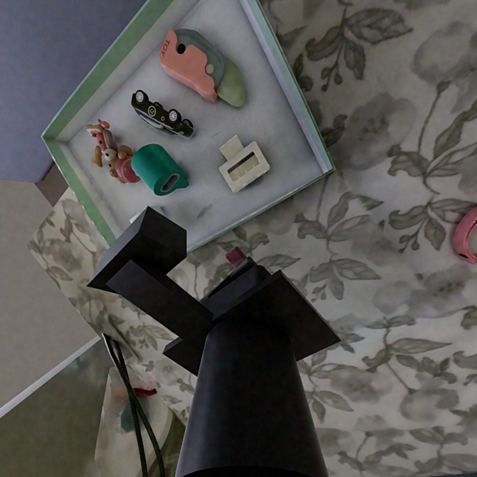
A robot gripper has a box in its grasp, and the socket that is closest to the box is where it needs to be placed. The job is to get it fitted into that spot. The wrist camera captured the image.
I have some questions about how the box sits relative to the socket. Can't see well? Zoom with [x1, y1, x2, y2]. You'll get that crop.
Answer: [130, 160, 260, 290]
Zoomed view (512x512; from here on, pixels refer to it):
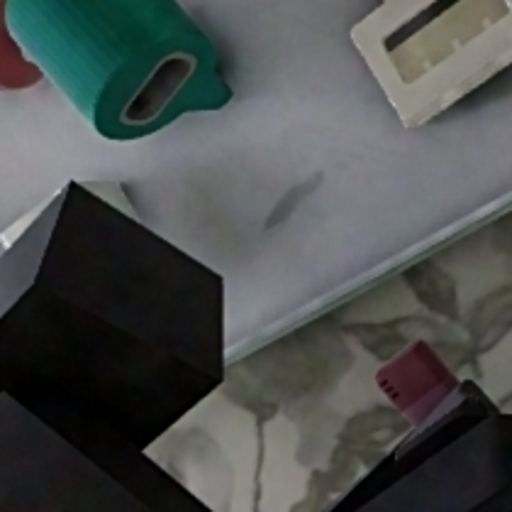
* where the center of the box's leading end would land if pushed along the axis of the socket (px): (171, 105)
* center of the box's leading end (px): (395, 356)
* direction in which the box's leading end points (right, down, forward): [-0.65, -0.75, -0.11]
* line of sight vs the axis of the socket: 63°
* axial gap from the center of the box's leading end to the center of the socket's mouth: 103.1 mm
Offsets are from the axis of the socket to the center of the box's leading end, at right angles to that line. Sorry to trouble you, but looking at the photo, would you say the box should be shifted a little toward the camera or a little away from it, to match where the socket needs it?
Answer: toward
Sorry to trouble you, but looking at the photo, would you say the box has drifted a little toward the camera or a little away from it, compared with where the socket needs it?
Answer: away
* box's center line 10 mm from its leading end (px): (416, 380)
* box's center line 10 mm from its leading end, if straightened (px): (416, 380)
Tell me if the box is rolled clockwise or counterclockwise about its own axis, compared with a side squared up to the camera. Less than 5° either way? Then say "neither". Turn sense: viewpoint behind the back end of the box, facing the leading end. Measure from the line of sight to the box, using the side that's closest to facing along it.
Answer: counterclockwise
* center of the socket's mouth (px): (158, 90)
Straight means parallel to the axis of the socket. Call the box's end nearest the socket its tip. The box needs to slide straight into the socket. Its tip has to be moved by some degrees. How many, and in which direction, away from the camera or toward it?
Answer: 5 degrees, away from the camera.
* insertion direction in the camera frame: [-0.67, -0.75, -0.02]
